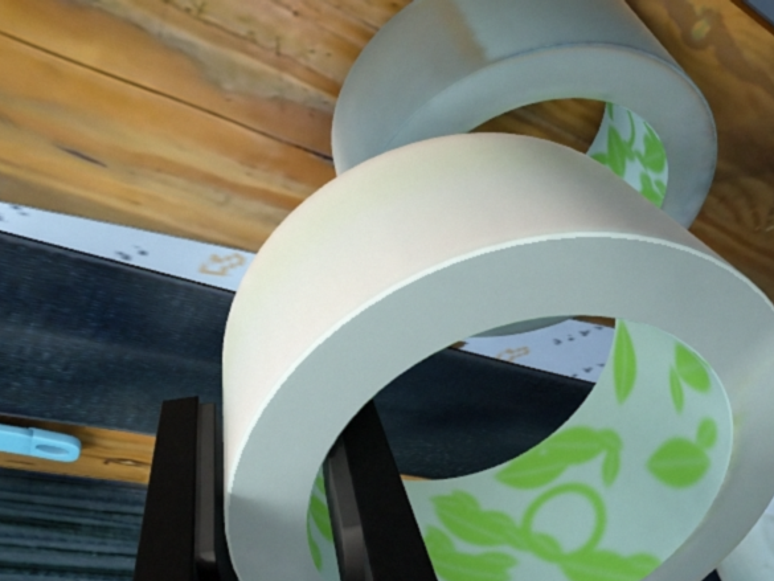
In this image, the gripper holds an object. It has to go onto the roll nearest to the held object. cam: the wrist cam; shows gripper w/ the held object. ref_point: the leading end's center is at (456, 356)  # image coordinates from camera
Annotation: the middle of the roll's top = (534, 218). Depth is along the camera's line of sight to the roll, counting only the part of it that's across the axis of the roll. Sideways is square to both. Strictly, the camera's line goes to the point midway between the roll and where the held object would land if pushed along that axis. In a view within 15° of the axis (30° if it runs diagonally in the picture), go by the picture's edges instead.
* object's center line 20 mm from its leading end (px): (481, 411)
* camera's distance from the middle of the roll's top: 21.4 cm
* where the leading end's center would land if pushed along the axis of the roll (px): (413, 217)
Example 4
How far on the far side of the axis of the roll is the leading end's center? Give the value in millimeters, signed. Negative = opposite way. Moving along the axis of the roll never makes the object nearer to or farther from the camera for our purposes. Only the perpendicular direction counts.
-17.9
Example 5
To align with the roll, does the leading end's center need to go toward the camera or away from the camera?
away
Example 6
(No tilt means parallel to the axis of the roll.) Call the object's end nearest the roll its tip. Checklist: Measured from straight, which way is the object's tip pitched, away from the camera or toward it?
The tip is pitched 15° away from the camera.
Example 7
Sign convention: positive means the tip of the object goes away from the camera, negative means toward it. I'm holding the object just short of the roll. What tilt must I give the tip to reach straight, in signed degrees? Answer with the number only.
-15
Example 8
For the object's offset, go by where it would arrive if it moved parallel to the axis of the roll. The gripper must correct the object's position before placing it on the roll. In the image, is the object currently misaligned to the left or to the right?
To the left
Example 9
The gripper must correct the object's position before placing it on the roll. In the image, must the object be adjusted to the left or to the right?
To the right
